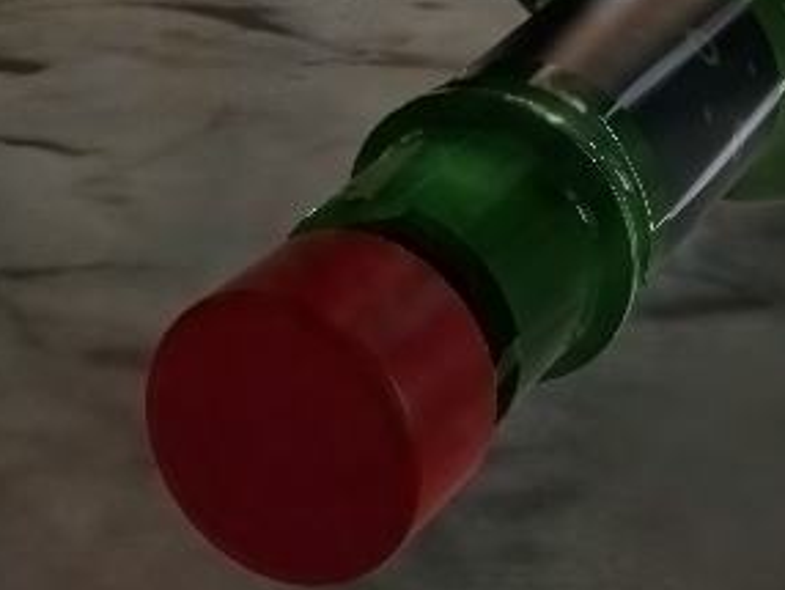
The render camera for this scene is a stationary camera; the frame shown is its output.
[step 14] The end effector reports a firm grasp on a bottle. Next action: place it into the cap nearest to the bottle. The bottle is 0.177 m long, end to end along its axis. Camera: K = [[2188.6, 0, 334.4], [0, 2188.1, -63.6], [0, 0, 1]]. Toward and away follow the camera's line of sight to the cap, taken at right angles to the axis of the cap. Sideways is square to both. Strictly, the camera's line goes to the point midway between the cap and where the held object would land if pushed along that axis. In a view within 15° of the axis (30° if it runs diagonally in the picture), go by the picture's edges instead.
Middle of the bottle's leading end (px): [392, 328]
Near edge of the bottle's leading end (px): [478, 255]
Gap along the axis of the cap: 4 mm

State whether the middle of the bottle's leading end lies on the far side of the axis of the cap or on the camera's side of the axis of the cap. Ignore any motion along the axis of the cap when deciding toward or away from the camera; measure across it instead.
Camera's side

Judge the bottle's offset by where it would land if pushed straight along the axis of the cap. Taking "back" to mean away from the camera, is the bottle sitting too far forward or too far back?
too far forward

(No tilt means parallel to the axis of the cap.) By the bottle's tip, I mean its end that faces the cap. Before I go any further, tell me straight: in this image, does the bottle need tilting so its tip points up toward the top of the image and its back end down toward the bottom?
Yes

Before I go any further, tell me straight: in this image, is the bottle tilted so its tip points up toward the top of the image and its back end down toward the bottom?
No

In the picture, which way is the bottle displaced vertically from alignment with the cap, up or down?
Up
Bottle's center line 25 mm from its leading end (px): [523, 203]
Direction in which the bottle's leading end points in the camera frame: [-0.49, 0.29, -0.82]
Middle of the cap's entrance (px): [361, 369]

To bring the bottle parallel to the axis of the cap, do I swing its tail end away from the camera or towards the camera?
Away

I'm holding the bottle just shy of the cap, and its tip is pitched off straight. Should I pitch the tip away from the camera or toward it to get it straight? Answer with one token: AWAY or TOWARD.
TOWARD
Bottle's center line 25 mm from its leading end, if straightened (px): [519, 221]
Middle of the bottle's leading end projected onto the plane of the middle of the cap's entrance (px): [369, 347]
